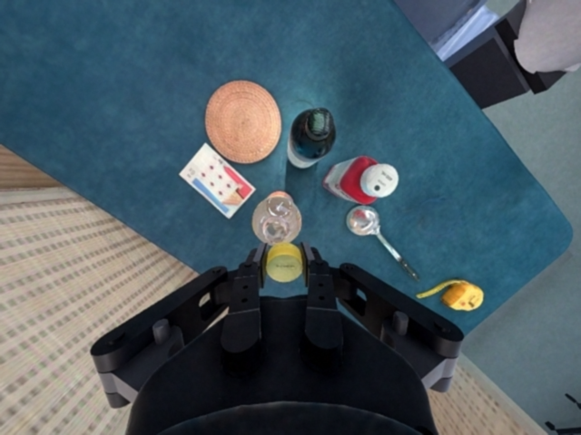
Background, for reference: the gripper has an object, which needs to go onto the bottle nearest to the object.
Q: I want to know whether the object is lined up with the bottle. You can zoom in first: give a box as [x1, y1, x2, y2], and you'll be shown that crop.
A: [240, 210, 340, 310]
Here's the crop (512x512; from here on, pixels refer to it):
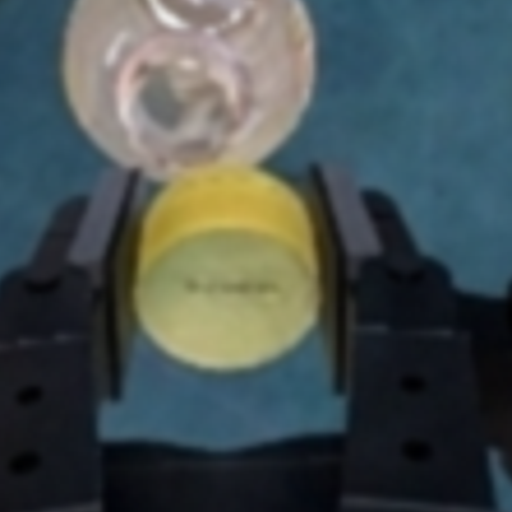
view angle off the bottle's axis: 17°
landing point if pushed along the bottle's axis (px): (227, 173)
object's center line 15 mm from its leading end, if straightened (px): (227, 275)
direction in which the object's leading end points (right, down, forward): [-0.04, -0.43, 0.90]
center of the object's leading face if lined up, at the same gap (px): (171, 167)
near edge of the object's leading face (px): (234, 164)

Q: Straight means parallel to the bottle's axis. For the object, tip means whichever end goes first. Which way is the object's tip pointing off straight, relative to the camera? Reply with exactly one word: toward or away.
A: toward

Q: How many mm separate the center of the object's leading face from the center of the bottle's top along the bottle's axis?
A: Hard to tell at this size: roughly 18 to 37 mm. A closer look would settle it.

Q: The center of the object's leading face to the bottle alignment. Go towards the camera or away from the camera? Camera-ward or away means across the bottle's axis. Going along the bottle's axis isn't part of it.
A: towards

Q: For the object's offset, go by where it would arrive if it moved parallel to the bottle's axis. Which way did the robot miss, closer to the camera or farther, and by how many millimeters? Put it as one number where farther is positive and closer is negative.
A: +12.2 mm
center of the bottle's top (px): (180, 115)
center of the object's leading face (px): (227, 235)
